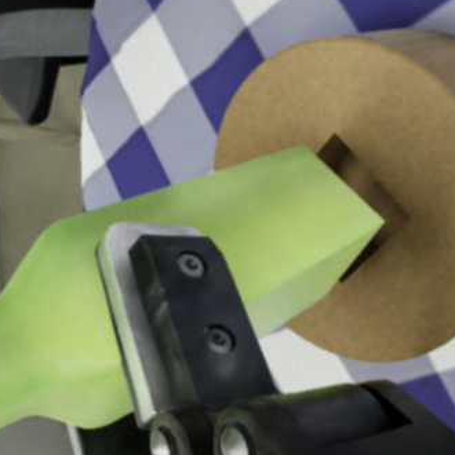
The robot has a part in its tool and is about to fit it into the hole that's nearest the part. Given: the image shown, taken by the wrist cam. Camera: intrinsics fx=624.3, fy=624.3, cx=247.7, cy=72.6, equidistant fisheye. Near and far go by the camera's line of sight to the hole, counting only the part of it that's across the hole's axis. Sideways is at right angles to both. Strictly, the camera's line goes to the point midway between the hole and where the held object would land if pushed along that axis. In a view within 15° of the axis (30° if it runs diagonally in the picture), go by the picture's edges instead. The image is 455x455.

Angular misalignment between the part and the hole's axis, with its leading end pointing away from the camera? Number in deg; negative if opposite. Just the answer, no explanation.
0.5
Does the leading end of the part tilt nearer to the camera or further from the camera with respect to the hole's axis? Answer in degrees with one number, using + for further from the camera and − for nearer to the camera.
0.5
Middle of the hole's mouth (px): [338, 210]
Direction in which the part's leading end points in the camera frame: [0.64, -0.11, 0.76]
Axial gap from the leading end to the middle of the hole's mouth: 13.2 mm
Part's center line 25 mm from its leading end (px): [264, 248]
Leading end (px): [319, 219]
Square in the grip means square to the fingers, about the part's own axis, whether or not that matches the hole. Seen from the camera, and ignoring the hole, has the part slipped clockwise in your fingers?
No
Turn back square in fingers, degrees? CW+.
+3.3°
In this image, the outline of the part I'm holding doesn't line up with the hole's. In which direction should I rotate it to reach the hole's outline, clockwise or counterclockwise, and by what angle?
Clockwise, 6.0°.
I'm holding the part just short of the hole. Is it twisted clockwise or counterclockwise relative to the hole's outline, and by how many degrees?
Counterclockwise, 6.0 degrees.
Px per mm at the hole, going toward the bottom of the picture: 3.3
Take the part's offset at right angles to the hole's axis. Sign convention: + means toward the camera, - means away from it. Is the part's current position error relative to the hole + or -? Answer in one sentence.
The error is +.
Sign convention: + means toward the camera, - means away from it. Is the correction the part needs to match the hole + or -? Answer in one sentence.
The correction is -.
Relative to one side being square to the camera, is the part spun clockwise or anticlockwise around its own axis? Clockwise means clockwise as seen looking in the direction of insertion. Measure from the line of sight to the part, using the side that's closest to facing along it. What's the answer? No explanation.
Anticlockwise
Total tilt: 0.5°
